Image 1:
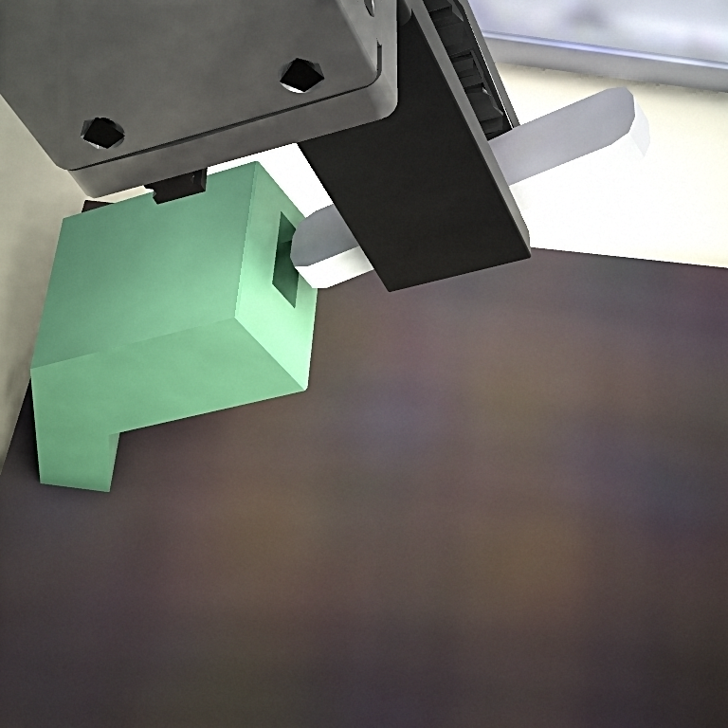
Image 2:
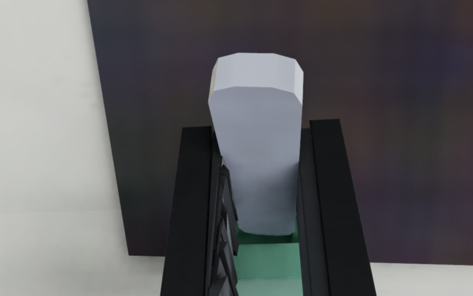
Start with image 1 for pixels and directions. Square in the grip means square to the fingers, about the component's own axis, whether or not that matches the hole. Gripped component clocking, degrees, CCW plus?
-6°
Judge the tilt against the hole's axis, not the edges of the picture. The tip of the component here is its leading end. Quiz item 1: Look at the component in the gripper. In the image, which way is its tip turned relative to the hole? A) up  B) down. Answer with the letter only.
B
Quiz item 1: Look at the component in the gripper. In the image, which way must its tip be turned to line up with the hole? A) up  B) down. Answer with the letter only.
A
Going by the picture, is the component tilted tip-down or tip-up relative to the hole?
tip-down
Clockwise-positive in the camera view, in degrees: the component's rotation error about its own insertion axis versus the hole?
7°
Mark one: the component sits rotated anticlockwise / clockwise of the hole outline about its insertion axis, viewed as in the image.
clockwise
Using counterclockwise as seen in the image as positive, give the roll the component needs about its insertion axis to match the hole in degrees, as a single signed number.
7
